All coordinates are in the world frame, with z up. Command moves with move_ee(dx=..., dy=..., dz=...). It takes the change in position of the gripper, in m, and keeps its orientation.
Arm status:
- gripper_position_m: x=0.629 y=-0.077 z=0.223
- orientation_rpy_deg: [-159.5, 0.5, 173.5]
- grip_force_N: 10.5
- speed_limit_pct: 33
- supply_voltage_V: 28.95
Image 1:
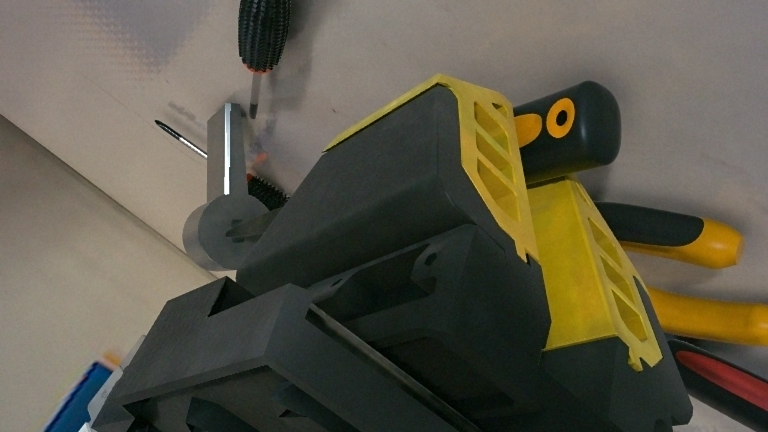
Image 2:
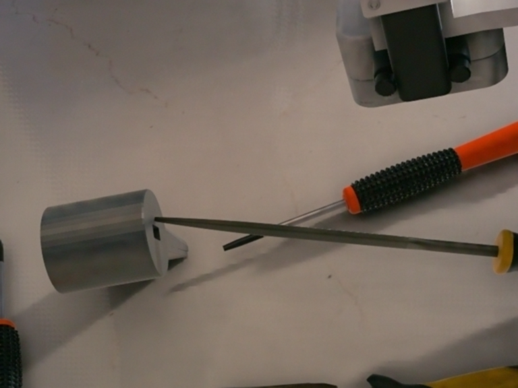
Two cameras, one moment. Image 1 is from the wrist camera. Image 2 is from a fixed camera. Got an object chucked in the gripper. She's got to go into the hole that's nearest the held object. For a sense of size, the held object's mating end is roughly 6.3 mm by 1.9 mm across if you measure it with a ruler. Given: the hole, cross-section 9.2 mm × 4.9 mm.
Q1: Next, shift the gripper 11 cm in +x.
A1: move_ee(dx=0.110, dy=0.000, dz=0.000)

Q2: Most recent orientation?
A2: [-159.5, 0.5, 173.5]
